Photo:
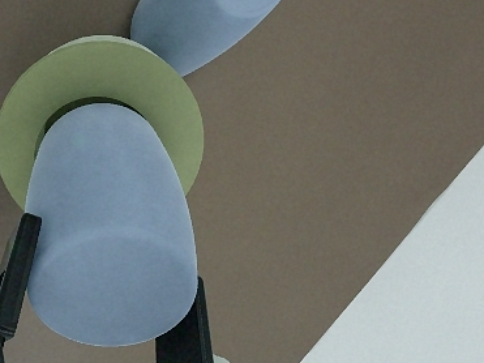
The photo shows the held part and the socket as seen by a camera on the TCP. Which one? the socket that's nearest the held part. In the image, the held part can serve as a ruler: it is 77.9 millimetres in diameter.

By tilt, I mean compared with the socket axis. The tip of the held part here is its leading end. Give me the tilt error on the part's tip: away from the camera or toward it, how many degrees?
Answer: Away from the camera, 3°
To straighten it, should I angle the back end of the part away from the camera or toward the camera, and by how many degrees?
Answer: Away from the camera, 3 degrees
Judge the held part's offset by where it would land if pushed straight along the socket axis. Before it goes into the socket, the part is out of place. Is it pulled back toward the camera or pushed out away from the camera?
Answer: Pushed out
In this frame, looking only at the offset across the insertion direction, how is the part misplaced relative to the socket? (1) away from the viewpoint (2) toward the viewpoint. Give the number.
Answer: 1
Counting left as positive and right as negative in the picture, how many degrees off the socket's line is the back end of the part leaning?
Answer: -3°
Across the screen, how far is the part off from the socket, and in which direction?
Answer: 2.9 mm to the right
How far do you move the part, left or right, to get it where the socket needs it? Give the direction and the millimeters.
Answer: 2.9 mm left
